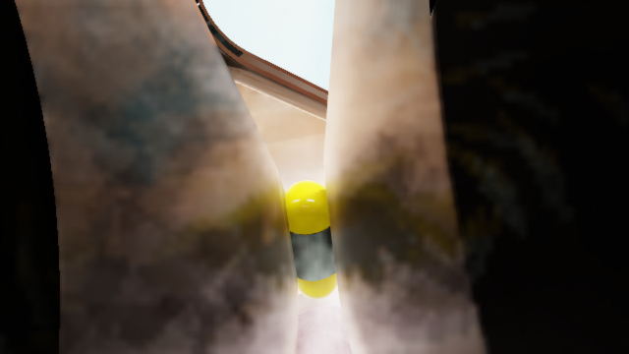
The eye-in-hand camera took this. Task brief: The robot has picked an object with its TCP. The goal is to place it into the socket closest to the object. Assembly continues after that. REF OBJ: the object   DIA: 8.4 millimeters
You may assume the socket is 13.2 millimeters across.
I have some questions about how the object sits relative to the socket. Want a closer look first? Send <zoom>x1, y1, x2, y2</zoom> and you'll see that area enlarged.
<zoom>160, 74, 440, 354</zoom>
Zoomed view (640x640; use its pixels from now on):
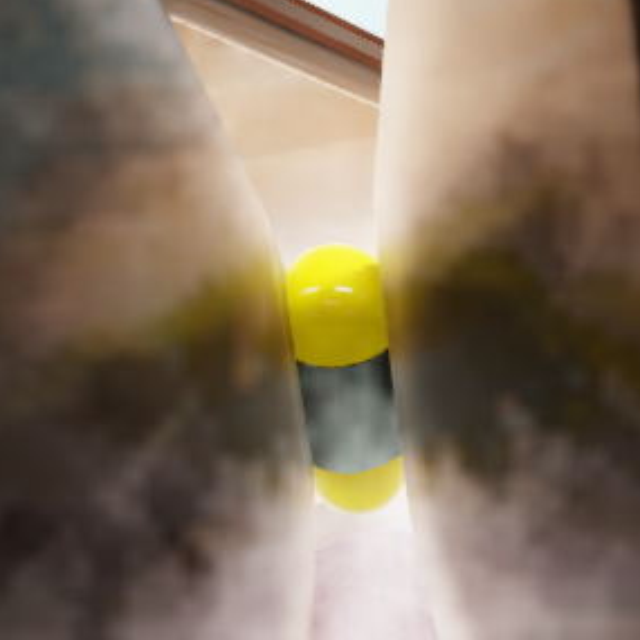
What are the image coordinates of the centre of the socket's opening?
(377, 592)
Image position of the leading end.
(363, 501)
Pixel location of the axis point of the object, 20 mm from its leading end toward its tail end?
(332, 274)
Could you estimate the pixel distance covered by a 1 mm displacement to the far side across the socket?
10.0
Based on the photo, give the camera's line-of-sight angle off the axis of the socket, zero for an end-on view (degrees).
44 deg
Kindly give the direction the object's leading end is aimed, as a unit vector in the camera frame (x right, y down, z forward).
[0.11, 0.86, 0.49]
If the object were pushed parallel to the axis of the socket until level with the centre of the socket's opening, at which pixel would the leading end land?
(370, 560)
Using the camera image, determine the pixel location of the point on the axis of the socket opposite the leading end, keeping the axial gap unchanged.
(370, 532)
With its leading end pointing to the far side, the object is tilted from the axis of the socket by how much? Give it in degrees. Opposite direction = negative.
-1
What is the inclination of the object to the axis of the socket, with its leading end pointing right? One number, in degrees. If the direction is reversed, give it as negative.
1
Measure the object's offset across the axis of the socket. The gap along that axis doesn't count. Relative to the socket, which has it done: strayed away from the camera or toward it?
away
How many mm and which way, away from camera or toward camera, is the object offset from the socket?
3.3 mm away from the camera.
